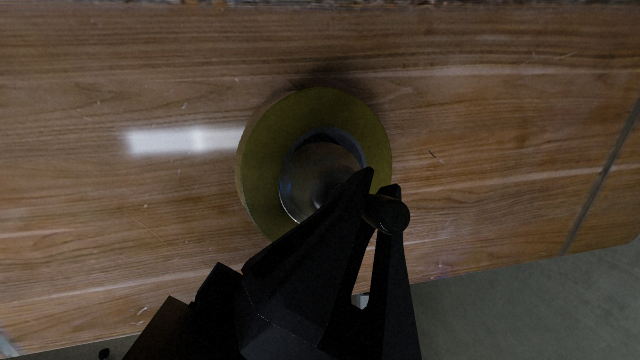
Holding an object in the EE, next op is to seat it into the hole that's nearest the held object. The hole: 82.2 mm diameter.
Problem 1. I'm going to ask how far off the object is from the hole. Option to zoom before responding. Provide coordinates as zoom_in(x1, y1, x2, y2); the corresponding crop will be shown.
zoom_in(250, 10, 600, 360)
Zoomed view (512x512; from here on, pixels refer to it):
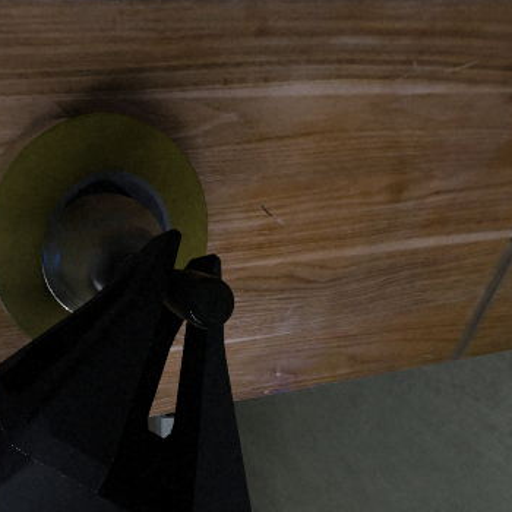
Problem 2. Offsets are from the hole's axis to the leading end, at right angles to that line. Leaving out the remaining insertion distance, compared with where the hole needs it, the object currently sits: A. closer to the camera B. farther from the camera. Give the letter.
A
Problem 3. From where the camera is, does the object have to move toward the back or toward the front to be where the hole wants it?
back
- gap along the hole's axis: 10 mm
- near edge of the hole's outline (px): (57, 220)
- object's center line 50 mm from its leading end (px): (128, 267)
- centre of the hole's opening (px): (114, 242)
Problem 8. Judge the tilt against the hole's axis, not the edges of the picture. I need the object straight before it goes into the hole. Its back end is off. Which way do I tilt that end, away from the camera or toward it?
Away from the camera.
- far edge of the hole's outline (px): (161, 260)
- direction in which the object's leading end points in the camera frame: [-0.20, -0.07, 0.98]
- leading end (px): (106, 257)
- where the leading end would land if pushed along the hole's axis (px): (99, 254)
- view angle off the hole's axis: 29 deg
